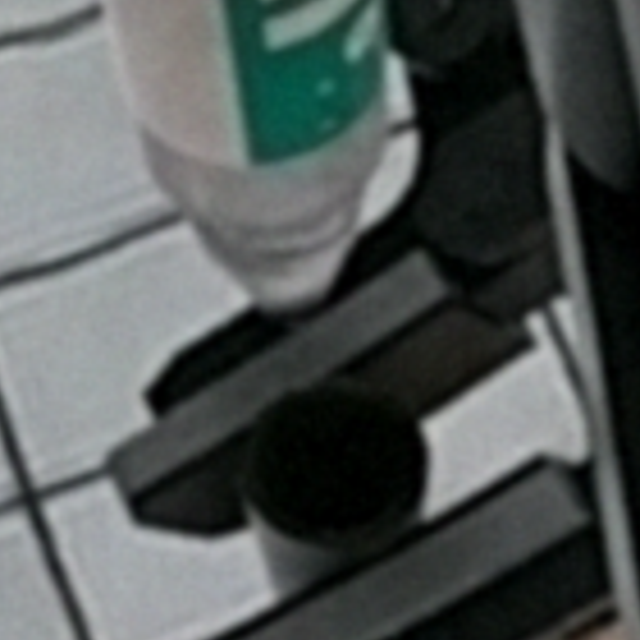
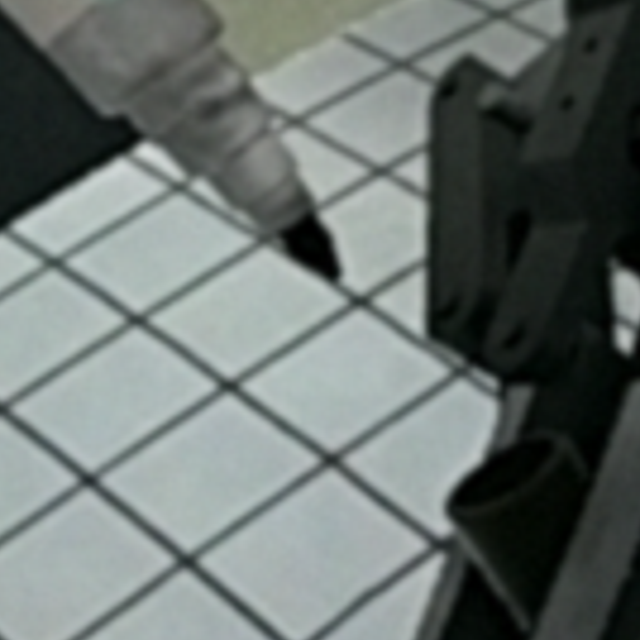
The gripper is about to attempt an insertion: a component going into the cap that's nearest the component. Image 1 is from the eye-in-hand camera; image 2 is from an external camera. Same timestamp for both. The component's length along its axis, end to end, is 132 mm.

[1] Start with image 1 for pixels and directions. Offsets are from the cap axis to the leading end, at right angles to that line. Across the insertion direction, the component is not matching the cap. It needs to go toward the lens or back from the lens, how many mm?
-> Toward the lens, 2 mm.
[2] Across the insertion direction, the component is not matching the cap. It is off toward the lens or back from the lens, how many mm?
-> Back from the lens, 2 mm.
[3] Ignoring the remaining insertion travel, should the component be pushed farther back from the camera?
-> No.
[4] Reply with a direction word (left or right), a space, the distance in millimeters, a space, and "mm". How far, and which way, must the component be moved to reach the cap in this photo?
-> right 2 mm
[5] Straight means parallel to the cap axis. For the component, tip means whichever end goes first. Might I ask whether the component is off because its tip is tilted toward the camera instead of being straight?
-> Yes
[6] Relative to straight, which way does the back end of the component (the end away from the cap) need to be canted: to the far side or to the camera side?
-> Camera side
